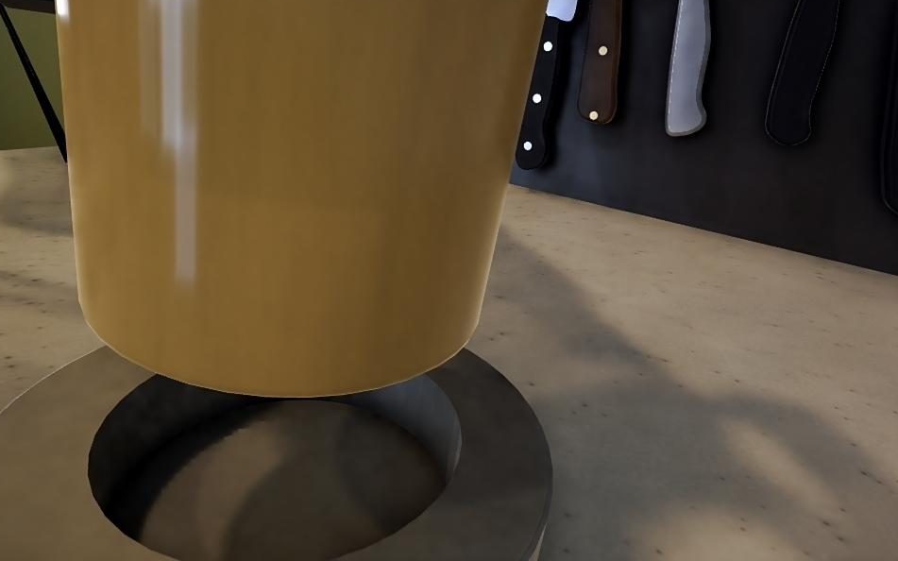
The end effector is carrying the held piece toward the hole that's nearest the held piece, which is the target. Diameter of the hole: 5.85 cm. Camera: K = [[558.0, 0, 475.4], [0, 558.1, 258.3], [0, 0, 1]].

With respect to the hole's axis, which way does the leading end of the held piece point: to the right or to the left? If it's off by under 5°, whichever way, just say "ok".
ok
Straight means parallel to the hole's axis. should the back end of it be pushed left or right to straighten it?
left
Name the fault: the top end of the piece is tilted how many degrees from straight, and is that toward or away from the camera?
2 degrees toward the camera
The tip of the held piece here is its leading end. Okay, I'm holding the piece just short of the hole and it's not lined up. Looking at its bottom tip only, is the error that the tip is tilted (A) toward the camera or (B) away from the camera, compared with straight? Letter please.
B
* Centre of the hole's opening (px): (293, 421)
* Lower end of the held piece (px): (300, 290)
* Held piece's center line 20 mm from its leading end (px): (310, 168)
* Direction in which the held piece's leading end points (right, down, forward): [-0.19, 0.91, 0.37]
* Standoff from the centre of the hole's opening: 25 mm
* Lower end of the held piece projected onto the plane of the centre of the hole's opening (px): (295, 419)
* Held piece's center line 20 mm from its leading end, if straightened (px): (306, 166)
